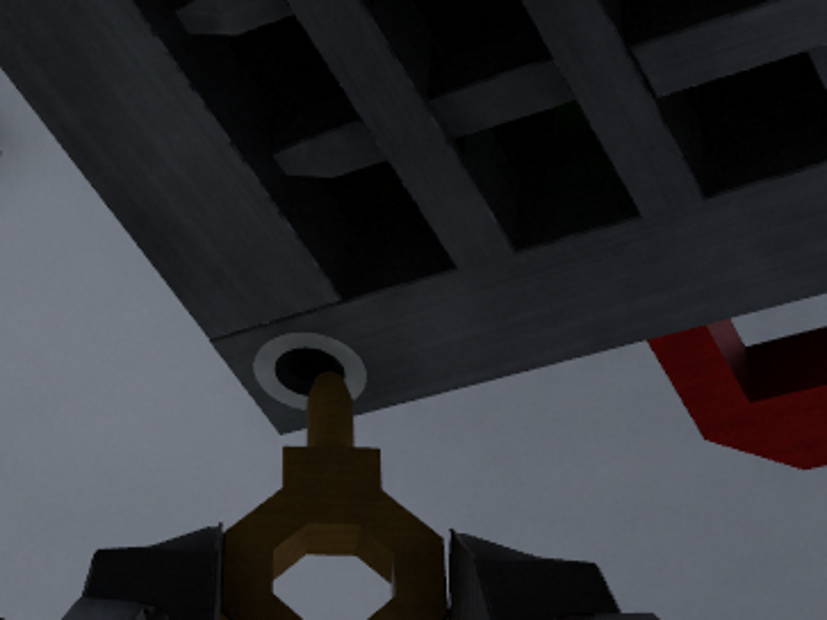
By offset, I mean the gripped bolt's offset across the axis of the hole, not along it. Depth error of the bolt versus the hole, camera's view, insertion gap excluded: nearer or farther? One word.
nearer
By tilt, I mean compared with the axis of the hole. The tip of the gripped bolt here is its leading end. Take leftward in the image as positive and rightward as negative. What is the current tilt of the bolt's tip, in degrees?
7°
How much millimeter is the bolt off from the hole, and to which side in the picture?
3 mm to the right
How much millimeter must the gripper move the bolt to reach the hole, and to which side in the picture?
3 mm to the left
